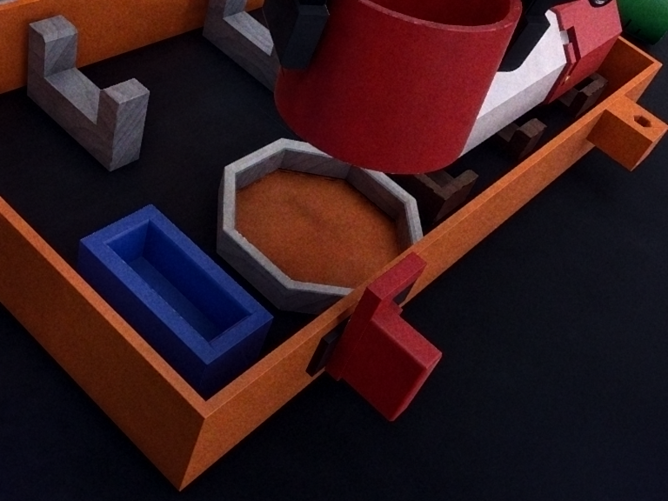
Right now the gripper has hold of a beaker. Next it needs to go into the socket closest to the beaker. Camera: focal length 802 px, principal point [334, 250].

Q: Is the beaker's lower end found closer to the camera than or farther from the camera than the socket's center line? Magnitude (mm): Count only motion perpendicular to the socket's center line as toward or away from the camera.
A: 0.0 mm
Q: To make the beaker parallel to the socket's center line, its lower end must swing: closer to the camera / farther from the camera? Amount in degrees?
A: Farther, 4°
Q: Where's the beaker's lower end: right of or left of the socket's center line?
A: Right
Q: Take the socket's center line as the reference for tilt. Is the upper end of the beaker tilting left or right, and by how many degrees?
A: Left, 4 degrees
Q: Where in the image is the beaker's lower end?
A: [371, 113]
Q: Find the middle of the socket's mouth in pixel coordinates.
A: [326, 212]
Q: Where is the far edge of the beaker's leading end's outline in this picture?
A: [389, 70]
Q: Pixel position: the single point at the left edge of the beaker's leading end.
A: [278, 81]
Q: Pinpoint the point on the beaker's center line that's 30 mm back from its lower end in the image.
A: [401, 17]
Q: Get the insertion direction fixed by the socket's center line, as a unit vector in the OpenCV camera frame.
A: [-0.29, 0.65, 0.70]
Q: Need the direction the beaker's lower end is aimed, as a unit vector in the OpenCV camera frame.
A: [-0.24, 0.72, 0.65]
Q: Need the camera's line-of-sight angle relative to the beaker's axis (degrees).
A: 60°
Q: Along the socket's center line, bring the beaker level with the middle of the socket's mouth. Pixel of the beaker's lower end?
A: [329, 214]
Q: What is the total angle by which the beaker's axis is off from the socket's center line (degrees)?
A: 6°
